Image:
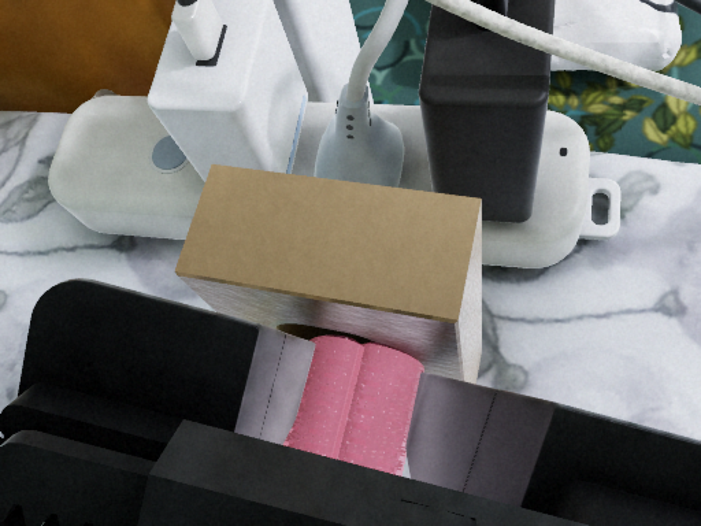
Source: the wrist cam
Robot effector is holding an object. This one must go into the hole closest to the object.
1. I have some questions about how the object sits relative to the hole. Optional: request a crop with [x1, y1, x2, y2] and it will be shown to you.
[250, 216, 560, 526]
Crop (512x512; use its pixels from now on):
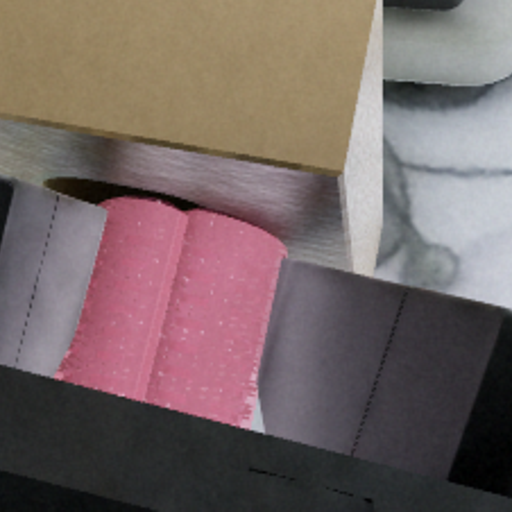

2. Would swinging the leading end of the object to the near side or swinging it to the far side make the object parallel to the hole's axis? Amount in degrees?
1 degree to the near side

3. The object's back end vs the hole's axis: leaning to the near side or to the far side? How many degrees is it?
1 degree to the near side

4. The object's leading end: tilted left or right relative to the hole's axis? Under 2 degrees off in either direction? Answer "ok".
ok

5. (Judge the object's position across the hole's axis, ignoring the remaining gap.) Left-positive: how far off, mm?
-8 mm

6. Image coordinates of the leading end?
(193, 225)

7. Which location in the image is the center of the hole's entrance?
(139, 212)

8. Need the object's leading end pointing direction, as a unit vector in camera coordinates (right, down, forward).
[0.24, -0.90, 0.36]

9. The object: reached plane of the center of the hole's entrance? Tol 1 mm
Yes

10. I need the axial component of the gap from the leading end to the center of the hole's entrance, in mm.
1

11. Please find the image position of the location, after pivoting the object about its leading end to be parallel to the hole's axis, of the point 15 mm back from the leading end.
(169, 330)

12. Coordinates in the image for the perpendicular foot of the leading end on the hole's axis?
(138, 215)

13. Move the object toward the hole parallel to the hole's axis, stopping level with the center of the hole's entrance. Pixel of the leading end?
(194, 222)

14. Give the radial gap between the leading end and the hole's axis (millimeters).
8
